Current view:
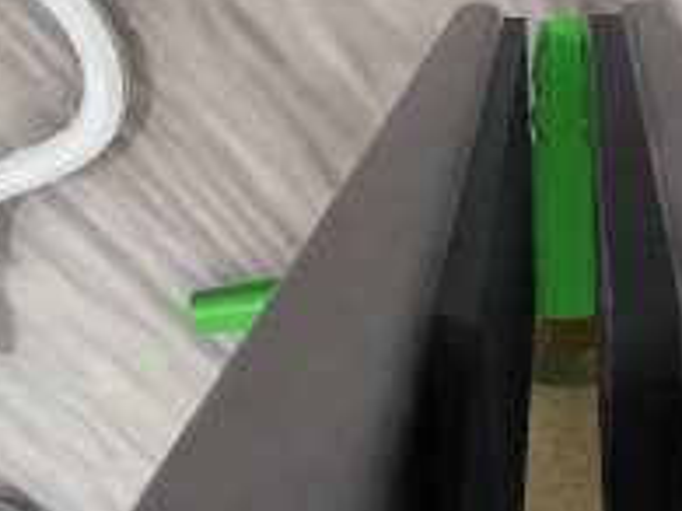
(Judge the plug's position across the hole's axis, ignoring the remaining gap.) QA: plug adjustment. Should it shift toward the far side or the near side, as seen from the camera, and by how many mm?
Far side, 4.2 mm
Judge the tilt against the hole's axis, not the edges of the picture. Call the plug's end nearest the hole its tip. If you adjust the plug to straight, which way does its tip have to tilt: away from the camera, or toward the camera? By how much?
Away from the camera, 23 degrees
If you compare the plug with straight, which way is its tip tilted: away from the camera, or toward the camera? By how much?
Toward the camera, 23 degrees
